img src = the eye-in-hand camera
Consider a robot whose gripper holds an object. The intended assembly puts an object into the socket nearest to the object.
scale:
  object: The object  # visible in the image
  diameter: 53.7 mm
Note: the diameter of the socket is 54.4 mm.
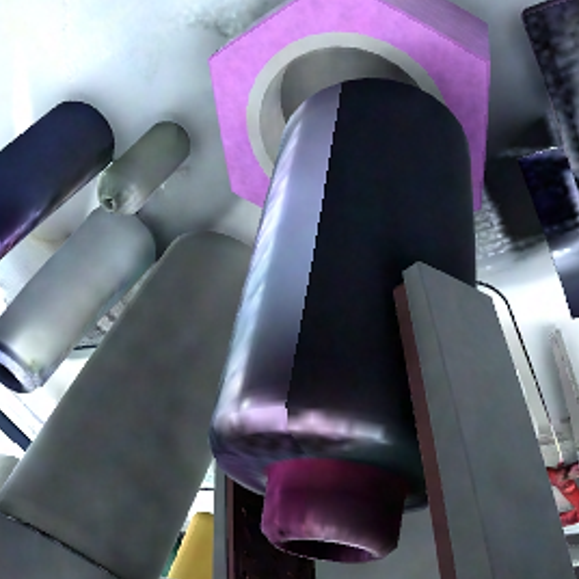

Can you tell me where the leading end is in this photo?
[375, 154]

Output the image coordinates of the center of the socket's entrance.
[345, 134]

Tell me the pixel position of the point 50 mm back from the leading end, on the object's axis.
[361, 290]

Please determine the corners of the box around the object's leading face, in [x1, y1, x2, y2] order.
[287, 75, 464, 220]

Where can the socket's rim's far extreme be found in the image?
[319, 202]

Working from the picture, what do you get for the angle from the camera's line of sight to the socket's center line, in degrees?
30°

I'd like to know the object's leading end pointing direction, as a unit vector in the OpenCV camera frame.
[0.14, -0.62, 0.77]

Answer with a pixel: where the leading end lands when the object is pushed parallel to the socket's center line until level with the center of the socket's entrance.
[378, 143]

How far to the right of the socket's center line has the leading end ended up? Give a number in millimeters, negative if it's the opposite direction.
10.1

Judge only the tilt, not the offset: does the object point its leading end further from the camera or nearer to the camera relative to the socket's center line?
Nearer

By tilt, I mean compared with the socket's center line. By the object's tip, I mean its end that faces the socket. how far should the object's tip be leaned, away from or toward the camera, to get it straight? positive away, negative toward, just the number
+5°

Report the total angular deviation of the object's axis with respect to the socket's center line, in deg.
10°
